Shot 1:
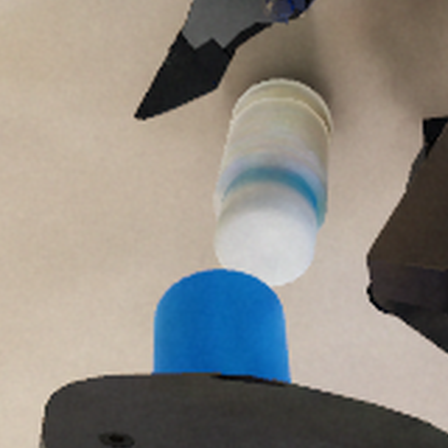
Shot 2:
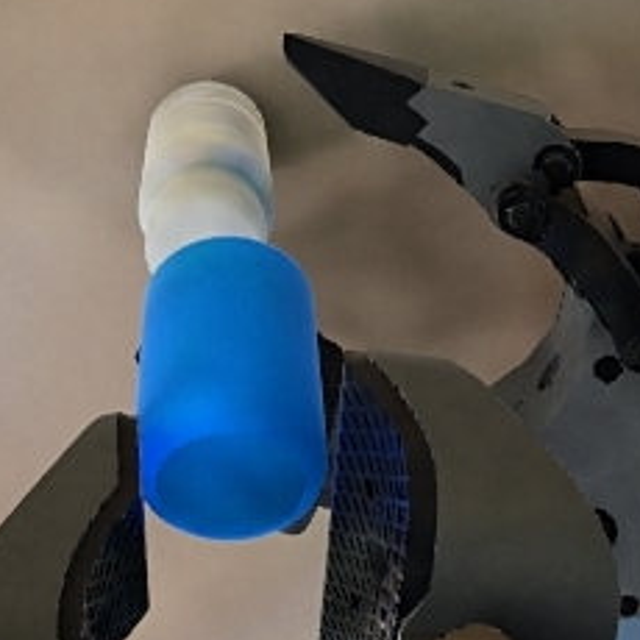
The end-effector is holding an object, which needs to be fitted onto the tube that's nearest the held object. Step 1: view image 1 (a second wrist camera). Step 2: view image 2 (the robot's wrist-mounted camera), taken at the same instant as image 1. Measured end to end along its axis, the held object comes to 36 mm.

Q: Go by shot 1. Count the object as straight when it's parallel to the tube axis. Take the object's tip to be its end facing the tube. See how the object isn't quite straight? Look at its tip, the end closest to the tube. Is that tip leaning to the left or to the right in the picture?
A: Left
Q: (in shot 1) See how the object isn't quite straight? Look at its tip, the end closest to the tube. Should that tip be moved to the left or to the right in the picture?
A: Right
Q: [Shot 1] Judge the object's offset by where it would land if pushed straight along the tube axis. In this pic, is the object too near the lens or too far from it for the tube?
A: Too near
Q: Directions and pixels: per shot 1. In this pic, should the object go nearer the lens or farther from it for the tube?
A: Farther
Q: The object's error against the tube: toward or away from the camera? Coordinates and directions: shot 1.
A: Toward
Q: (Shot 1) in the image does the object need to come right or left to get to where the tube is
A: right
